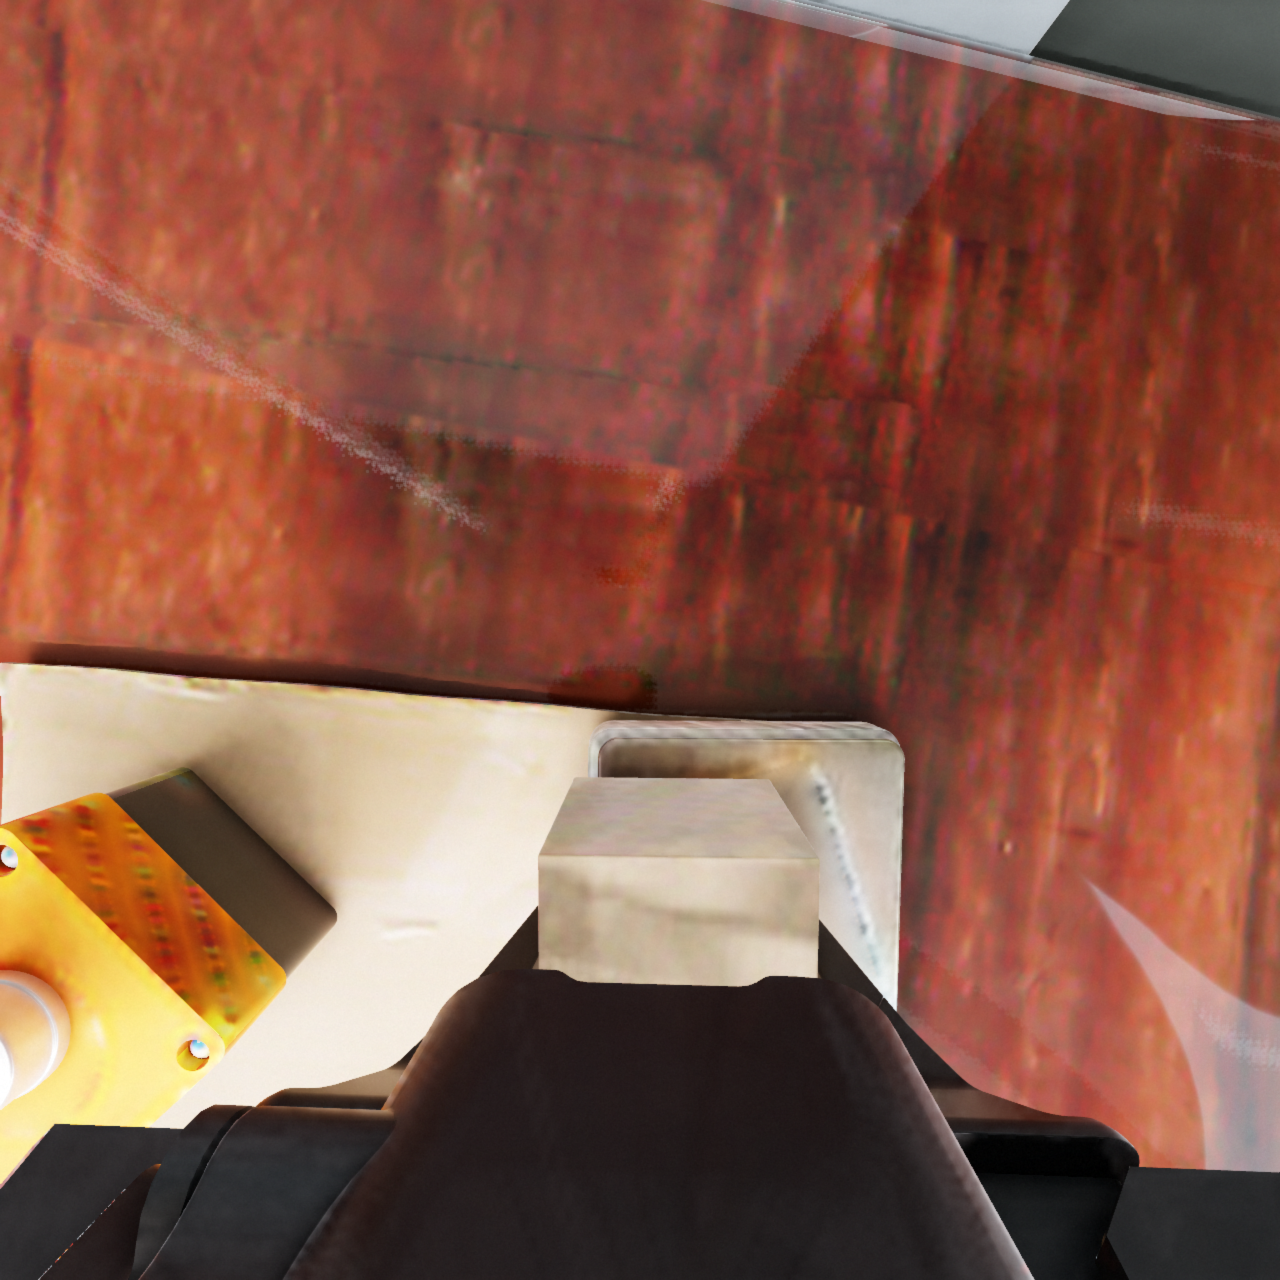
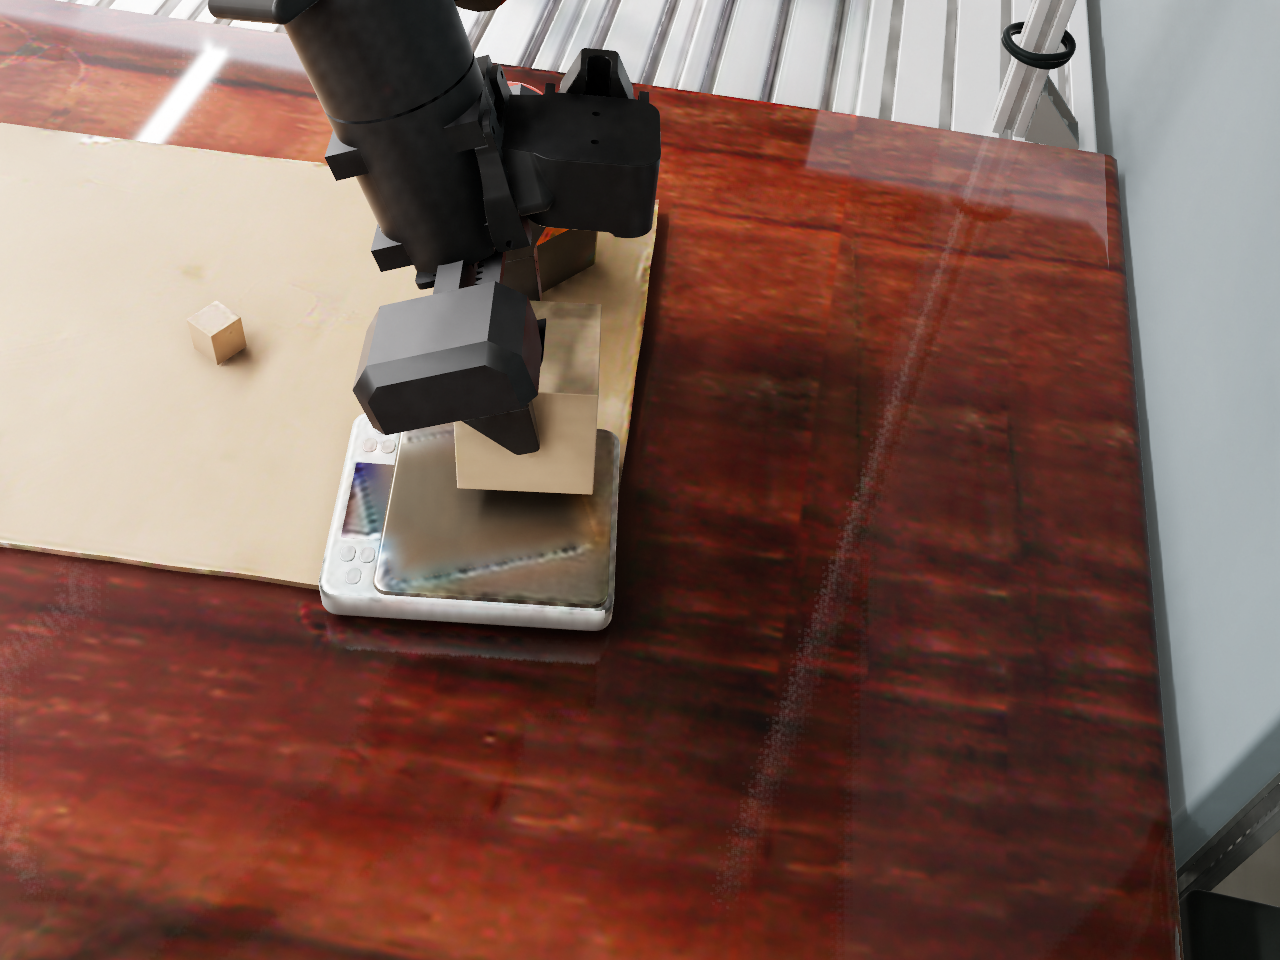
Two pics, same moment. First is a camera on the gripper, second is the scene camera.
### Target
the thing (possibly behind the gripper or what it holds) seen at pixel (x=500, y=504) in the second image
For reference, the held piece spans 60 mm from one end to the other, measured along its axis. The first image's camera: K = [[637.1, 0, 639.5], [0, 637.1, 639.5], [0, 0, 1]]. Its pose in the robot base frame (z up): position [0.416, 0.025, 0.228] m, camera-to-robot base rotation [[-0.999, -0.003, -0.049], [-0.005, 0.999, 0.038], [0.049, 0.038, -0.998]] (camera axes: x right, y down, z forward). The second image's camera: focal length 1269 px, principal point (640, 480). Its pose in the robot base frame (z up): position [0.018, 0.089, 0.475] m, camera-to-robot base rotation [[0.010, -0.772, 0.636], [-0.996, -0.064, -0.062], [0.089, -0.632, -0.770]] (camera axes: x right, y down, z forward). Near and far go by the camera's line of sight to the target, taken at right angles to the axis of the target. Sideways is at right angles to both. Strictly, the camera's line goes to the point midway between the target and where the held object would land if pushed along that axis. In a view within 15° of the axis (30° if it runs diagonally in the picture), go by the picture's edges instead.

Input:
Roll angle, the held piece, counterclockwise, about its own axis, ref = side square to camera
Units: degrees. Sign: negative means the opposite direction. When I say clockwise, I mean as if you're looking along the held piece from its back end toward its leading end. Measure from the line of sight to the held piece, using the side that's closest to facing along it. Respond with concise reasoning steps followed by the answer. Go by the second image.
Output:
Across its leading end, its midline runs from (463, 441) to (594, 447)
Square to the camera, that would run from (463, 444) to (594, 445)
So it's rolled about 3° clockwise
Answer: -3
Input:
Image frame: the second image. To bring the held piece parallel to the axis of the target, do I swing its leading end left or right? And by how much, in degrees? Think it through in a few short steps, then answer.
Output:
Leading end at (529, 444)
10 mm back along its center line: (529, 428)
If it were straight, that would be at (529, 429)
The difference has a component of 0.4 px left
At about 2.24 px/mm, that's 0.4 / 2.24 = 0.2 mm
Its back end leans asin(0.2 / 10) = 1° that way, so its leading end points right
Answer: left, 1°
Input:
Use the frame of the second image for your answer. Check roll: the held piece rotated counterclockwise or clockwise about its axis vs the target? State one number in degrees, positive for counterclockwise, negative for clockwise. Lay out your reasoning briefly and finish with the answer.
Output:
Across its leading end, its midline runs from (463, 441) to (594, 447)
Matched to the target, that would run from (463, 440) to (594, 448)
So it's rolled about 1° counterclockwise
Answer: 1
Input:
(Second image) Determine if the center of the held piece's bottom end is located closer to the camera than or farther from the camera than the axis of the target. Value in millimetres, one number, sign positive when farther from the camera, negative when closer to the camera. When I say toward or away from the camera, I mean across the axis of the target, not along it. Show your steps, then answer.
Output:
The second image: leading end at (529, 444), target at (500, 504)
The first image: leading end at (670, 873), target at (751, 892)
Let g be the gap along the axis, d the offset away from the second image's camera, and s the offset to the right in the second image
s ≈ 12.5 mm
In the second image it looks 27.2 mm out along the axis: 0.62 g + 0.79 d - 0.01 s = 27.2
In the first image it looks -15.2 mm out along the axis: 0.45 g - 0.37 d - 0.82 s = -15.2
Solving: g = 10.6 mm, d = 26.3 mm
Answer: 26.3
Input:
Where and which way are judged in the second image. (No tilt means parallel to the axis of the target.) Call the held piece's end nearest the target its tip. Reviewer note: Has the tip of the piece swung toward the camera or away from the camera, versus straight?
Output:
The tip has swung 4° toward the camera.
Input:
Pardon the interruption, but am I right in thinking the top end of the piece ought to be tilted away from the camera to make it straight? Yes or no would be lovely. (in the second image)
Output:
No
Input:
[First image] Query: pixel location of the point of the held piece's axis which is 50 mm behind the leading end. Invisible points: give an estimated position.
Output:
(675, 967)
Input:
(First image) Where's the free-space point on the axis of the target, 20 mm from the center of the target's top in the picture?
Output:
(766, 921)
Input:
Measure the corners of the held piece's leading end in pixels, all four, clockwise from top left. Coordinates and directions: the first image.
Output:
(573, 776), (769, 778), (766, 969), (574, 965)
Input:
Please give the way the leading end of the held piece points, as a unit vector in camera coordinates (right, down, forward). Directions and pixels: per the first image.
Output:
[0.03, -0.06, 1.00]
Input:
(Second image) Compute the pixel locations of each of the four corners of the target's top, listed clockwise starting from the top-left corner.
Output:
(402, 412), (615, 428), (608, 605), (369, 589)
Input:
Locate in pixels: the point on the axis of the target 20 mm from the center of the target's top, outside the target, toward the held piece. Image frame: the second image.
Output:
(500, 475)
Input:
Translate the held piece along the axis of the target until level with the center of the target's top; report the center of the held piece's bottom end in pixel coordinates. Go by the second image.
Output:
(528, 459)
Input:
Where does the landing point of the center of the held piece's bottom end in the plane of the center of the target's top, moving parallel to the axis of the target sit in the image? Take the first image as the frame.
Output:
(667, 860)
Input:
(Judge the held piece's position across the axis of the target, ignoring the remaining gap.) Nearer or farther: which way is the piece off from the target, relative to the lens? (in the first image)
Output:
Nearer
